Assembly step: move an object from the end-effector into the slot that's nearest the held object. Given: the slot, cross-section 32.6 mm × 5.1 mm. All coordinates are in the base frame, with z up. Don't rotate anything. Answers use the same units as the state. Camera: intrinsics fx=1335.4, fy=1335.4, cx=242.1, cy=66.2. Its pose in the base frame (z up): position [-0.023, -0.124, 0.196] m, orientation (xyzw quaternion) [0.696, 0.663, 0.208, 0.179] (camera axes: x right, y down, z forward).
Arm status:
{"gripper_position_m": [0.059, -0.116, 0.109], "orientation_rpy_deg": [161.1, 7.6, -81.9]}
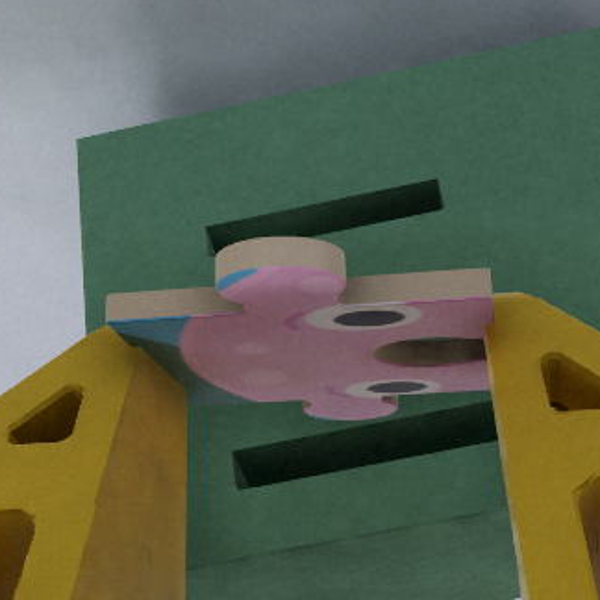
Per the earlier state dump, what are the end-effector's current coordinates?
[0.059, -0.116, 0.109]
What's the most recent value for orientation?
[161.1, 7.6, -81.9]
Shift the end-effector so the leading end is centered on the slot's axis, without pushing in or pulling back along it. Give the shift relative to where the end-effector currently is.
[-0.002, -0.001, -0.006]
